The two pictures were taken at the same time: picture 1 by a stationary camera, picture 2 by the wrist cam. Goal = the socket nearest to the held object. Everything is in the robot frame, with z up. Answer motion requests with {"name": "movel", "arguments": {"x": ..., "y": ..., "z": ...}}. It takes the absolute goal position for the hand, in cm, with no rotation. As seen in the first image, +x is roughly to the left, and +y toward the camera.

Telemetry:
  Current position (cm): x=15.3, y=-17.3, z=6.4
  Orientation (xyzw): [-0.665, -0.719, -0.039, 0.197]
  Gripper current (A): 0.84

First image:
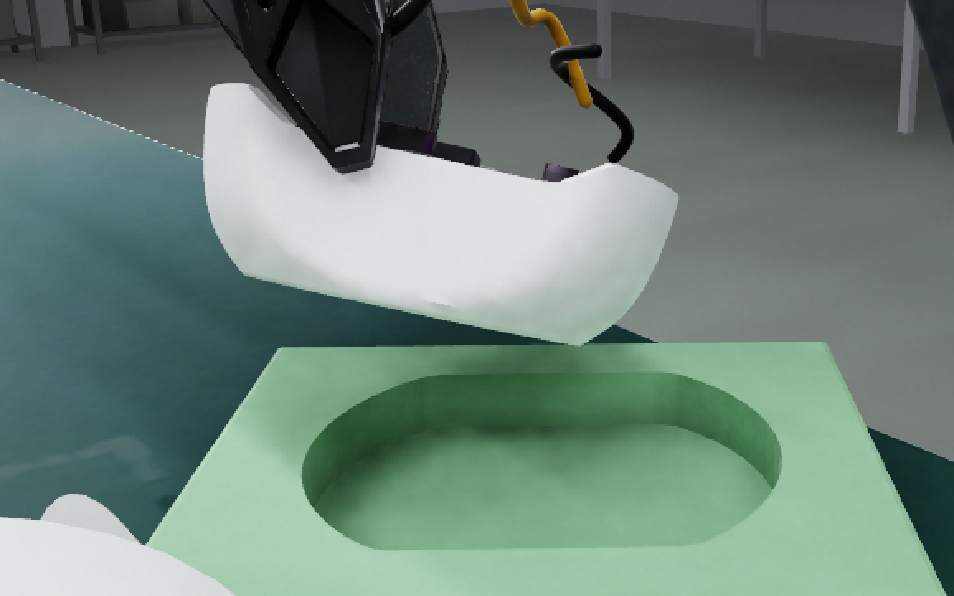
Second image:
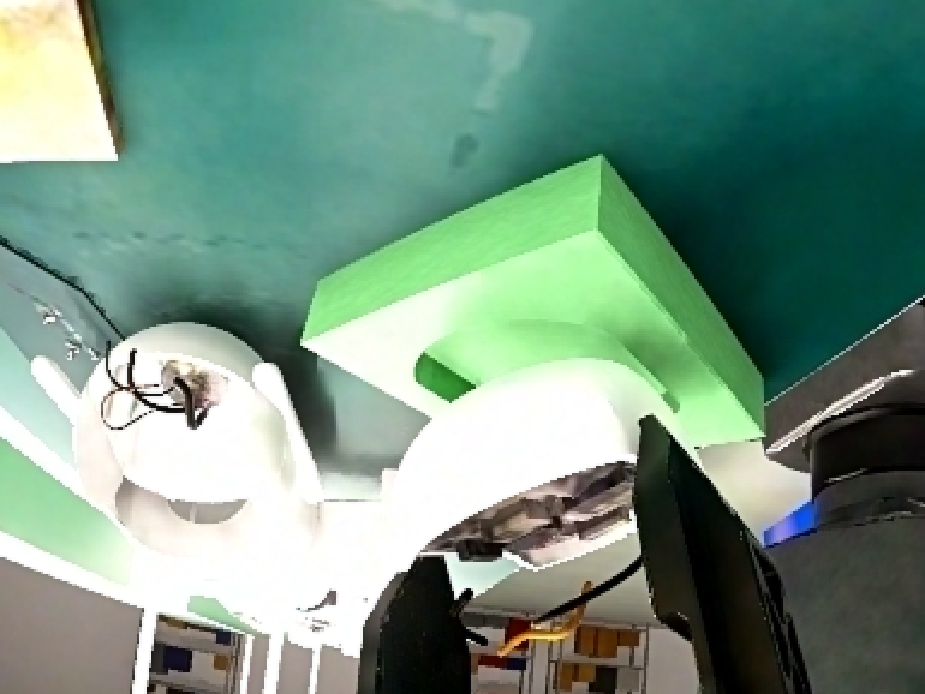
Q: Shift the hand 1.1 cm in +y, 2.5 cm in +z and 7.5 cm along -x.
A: {"name": "movel", "arguments": {"x": 7.8, "y": -16.2, "z": 8.9}}
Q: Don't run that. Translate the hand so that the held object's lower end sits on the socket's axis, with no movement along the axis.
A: {"name": "movel", "arguments": {"x": 13.1, "y": -16.2, "z": 6.4}}
